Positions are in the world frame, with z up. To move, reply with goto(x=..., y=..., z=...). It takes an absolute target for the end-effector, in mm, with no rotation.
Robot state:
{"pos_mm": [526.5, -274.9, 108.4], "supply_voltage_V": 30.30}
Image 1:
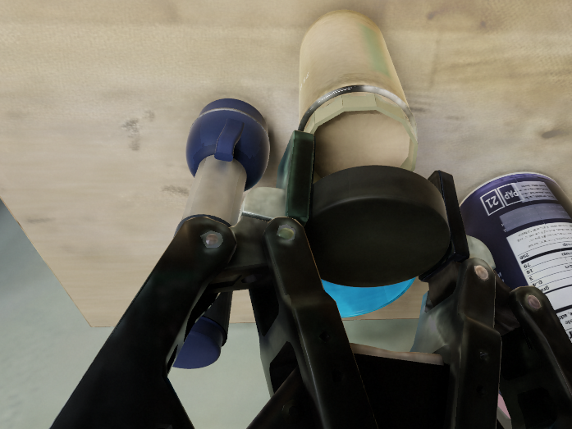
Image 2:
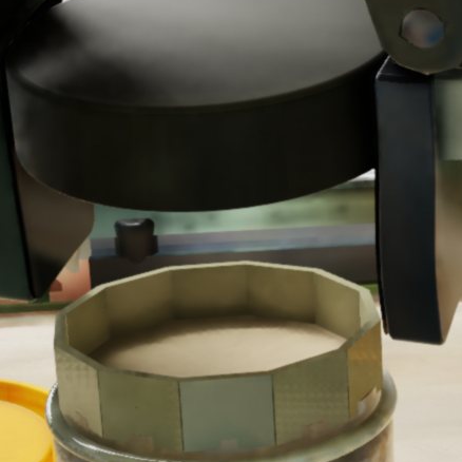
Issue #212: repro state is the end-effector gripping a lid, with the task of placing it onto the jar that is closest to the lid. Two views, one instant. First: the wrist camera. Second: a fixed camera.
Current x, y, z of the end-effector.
[526.5, -274.9, 108.4]
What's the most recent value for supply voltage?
30.30 V
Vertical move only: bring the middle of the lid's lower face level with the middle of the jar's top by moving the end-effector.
goto(x=526.5, y=-274.9, z=81.2)
